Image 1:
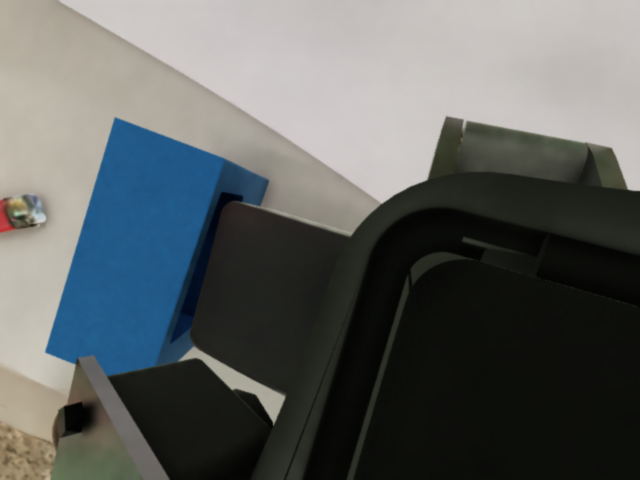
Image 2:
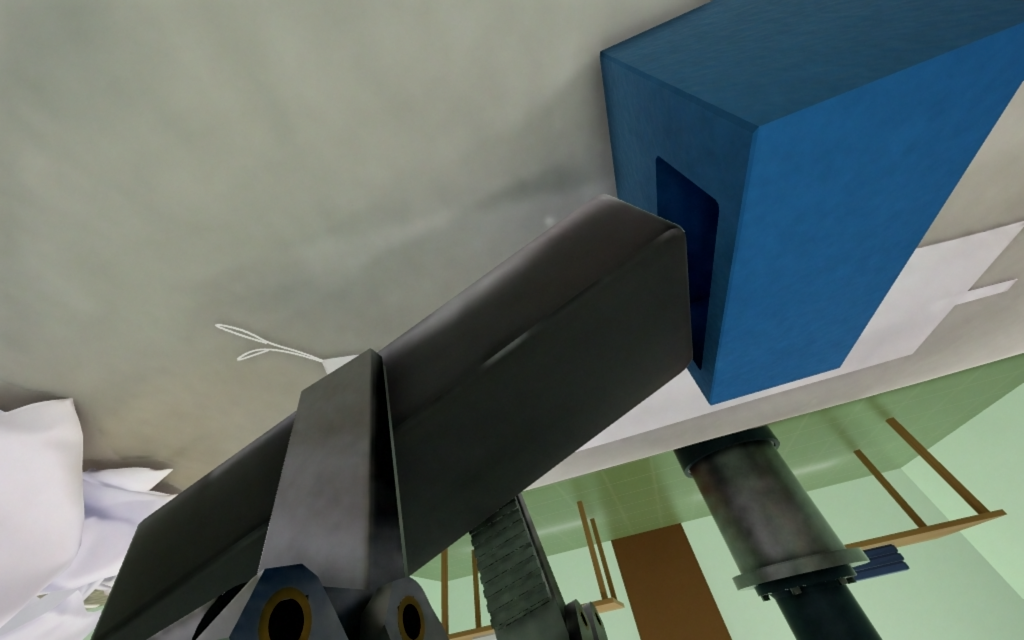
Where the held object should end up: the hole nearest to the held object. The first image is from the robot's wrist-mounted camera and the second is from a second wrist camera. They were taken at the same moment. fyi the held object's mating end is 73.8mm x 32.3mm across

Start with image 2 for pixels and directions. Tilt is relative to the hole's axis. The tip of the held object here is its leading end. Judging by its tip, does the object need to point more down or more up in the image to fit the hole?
down

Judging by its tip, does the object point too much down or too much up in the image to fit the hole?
up

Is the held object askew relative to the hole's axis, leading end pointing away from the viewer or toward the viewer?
Away

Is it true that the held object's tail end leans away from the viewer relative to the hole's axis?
No

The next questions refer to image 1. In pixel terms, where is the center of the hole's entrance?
[209, 264]

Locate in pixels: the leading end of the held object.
[225, 269]

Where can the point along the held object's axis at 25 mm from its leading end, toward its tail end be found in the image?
[265, 286]

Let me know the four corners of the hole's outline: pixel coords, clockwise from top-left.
[221, 191], [244, 195], [201, 320], [168, 345]

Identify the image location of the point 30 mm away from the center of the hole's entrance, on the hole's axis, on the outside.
[263, 284]

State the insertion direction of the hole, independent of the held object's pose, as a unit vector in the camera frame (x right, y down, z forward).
[-0.93, -0.35, 0.02]

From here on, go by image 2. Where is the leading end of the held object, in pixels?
[657, 283]

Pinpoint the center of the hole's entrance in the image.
[680, 274]

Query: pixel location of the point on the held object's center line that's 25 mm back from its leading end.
[601, 324]

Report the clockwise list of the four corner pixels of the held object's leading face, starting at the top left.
[610, 190], [688, 224], [695, 359], [640, 316]

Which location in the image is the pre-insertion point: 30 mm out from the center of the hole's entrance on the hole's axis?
[599, 303]

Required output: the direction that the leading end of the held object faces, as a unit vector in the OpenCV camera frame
[0.81, -0.58, 0.04]

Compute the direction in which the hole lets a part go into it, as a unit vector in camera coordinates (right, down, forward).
[0.93, -0.33, -0.14]

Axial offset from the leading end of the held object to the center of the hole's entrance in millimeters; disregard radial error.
8.5 mm

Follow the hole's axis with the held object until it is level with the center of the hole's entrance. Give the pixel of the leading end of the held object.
[681, 275]

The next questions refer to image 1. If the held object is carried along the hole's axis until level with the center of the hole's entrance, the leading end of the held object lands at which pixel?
[209, 264]
